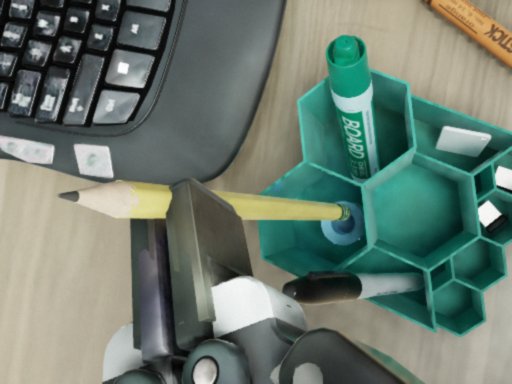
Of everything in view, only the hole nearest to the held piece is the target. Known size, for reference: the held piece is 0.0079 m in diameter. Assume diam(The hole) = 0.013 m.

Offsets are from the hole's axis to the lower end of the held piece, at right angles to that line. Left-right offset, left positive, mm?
-5.1 mm
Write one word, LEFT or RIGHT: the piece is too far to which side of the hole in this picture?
RIGHT
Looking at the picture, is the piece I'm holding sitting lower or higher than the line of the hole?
higher
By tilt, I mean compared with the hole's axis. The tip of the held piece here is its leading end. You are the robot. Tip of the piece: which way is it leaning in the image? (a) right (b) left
a
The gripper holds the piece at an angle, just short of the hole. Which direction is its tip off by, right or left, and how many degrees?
Right, 10 degrees
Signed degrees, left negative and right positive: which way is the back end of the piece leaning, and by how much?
-10°
